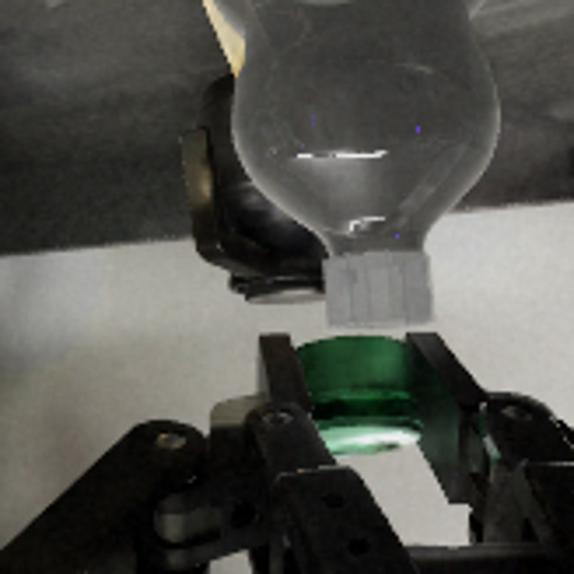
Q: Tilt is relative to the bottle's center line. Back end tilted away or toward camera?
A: toward
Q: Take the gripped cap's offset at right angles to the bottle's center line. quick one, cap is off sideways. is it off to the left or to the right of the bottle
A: to the left
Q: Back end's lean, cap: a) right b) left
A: a
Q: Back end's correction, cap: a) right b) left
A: b
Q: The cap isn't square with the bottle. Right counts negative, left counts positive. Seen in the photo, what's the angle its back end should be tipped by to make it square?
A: 3°
